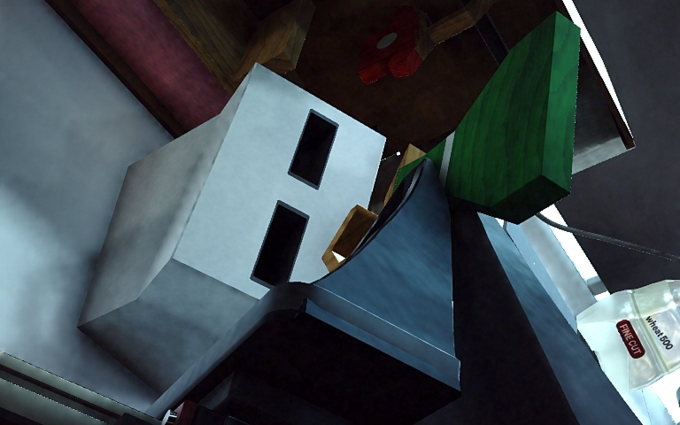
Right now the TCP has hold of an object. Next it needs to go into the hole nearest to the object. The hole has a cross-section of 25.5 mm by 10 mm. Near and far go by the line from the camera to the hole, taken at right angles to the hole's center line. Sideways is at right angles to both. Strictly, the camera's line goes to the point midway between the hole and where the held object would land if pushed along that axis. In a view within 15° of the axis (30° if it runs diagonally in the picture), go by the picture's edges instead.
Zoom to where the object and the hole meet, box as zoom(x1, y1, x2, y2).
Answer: zoom(230, 35, 620, 425)
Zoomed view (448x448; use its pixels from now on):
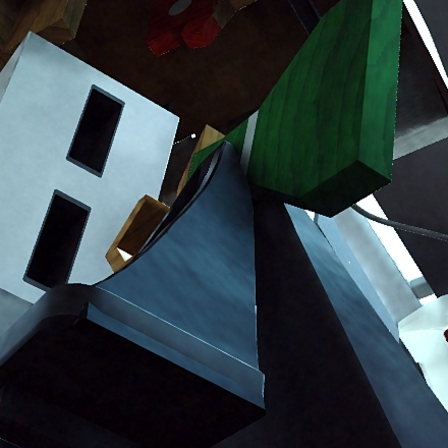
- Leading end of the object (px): [117, 262]
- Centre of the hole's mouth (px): [58, 242]
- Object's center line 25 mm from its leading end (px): [175, 219]
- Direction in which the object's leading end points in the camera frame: [-0.51, 0.42, 0.75]
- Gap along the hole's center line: 0.0171 m
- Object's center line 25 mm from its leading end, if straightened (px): [172, 219]
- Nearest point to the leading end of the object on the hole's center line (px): [89, 214]
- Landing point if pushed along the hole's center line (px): [84, 287]
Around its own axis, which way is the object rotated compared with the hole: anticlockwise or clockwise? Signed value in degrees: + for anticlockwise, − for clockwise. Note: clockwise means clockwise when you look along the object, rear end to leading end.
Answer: -0.1
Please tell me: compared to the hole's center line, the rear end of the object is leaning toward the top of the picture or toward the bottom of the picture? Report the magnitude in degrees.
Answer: 1.0° down
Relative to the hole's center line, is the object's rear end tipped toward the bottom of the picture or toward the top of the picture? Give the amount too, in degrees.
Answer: 1.0° down
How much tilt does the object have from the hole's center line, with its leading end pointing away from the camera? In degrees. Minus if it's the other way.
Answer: -1.4
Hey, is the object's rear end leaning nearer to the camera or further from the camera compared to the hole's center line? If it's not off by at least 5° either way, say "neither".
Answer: neither
